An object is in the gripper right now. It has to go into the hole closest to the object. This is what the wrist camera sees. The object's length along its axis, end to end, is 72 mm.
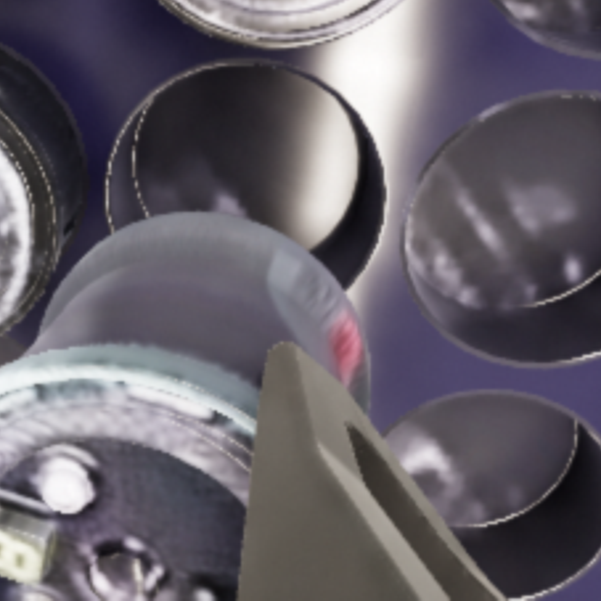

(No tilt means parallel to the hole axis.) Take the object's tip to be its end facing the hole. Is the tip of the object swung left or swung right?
It's swung right.
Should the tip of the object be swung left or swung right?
It should be swung left.
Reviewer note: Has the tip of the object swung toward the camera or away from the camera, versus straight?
The tip has swung 2° away from the camera.
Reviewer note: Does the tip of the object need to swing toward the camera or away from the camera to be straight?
The tip needs to swing 2° toward the camera.
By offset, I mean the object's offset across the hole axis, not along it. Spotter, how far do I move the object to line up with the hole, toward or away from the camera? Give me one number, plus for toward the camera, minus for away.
+21 mm
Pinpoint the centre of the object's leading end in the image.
[204, 363]
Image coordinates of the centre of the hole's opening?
[243, 202]
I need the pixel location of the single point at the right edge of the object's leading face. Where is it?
[366, 396]
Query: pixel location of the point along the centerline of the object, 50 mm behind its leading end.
[153, 500]
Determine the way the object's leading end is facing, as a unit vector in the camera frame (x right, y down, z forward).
[0.21, -0.30, 0.93]
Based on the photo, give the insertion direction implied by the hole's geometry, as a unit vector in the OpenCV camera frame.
[0.12, -0.34, 0.93]
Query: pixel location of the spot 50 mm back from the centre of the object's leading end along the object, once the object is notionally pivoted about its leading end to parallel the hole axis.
[179, 513]
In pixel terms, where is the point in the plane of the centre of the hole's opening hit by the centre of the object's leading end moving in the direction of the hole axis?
[220, 272]
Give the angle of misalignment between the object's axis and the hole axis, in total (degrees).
6 degrees
